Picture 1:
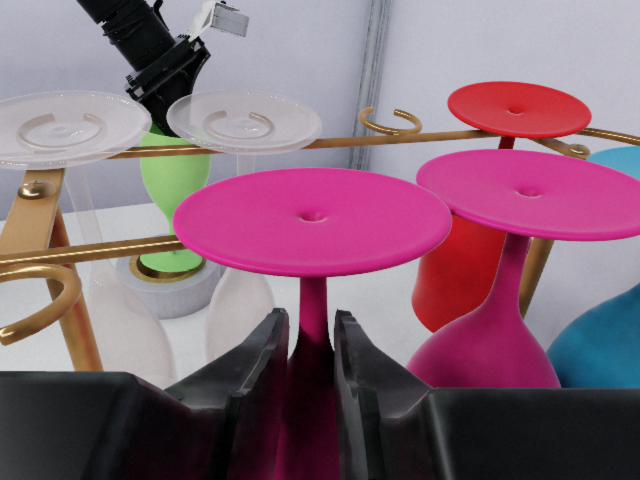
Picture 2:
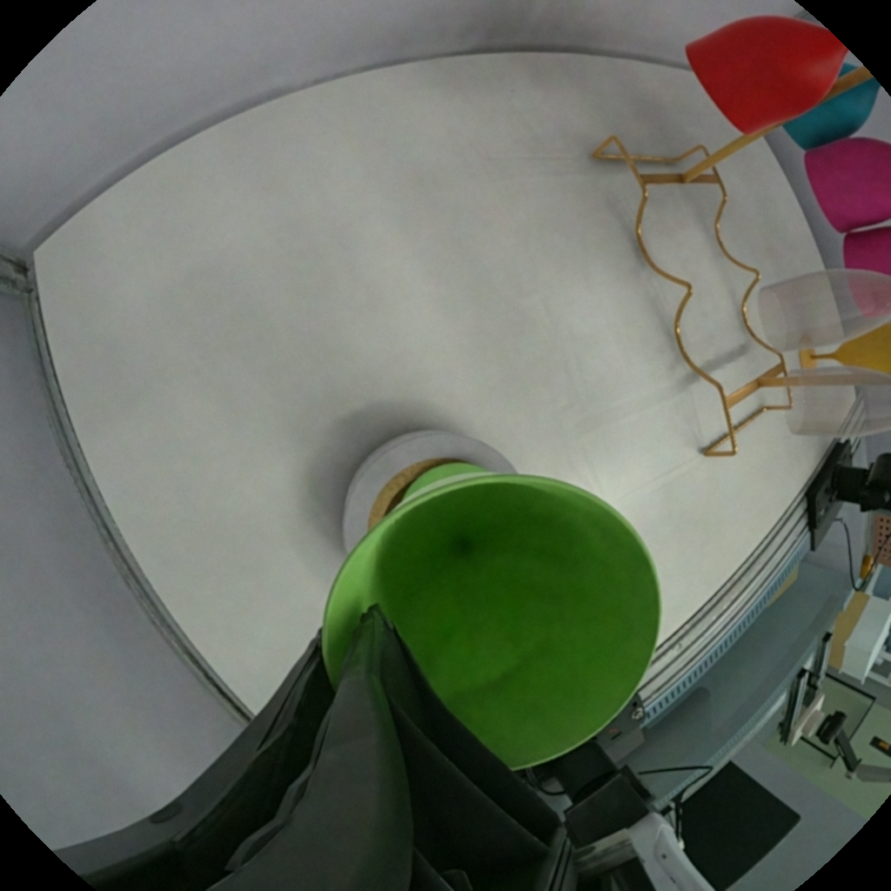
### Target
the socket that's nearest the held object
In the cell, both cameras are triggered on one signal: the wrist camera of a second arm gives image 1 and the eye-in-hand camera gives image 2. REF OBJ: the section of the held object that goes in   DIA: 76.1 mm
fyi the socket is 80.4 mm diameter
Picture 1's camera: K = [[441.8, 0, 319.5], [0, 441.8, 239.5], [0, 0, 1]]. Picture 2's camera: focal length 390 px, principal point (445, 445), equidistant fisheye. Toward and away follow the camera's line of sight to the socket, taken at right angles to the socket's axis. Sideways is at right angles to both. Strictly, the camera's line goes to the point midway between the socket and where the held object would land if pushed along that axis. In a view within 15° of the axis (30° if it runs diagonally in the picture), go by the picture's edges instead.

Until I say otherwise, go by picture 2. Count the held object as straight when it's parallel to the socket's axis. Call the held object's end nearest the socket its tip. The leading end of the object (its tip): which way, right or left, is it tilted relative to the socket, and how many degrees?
Right, 11°
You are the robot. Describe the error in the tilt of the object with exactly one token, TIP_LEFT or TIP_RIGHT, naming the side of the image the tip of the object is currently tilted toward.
TIP_RIGHT
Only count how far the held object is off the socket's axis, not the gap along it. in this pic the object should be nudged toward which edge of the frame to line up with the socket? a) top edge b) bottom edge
b
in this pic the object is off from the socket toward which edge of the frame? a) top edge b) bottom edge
a
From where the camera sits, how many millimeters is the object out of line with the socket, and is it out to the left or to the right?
8.2 mm, to the right
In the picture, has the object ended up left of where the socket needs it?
No
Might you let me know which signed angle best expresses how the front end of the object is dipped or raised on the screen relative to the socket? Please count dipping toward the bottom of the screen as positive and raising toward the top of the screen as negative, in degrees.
+5°
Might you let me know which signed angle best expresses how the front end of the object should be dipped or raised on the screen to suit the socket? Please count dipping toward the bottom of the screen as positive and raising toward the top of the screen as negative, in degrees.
-5°
